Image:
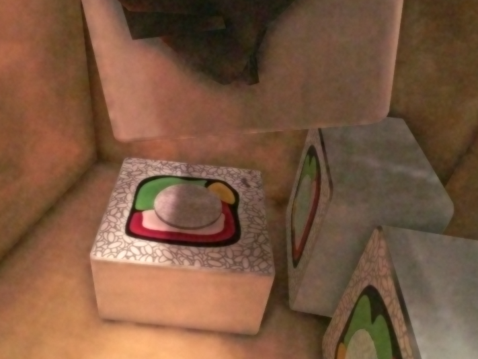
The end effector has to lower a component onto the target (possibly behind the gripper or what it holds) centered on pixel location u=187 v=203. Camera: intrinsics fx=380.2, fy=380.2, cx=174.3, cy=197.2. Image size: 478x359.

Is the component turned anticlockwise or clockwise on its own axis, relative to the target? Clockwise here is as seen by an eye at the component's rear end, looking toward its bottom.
clockwise
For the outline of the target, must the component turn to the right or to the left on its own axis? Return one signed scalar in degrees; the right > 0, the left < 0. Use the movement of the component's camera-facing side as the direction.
6
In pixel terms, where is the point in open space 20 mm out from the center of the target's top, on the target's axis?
[192, 124]
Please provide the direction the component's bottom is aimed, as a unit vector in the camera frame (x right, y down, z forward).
[0.16, 0.86, 0.48]
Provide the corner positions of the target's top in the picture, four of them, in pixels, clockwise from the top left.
[124, 154], [260, 165], [277, 272], [87, 255]
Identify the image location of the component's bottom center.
[245, 101]
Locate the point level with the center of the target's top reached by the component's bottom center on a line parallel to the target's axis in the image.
[227, 217]
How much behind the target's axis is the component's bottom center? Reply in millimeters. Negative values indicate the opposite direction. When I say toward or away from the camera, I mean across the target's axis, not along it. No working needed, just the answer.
-3.4
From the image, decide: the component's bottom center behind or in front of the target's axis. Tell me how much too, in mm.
in front, 3.4 mm
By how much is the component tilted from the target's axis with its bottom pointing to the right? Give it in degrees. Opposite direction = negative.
12
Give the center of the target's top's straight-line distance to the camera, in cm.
8.7 cm
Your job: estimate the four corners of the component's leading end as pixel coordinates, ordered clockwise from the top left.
[166, 85], [342, 64], [392, 131], [109, 151]
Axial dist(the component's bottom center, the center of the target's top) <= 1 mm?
no
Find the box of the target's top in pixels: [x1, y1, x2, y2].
[87, 154, 277, 272]
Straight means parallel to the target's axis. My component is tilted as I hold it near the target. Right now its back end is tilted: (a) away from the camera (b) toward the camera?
a
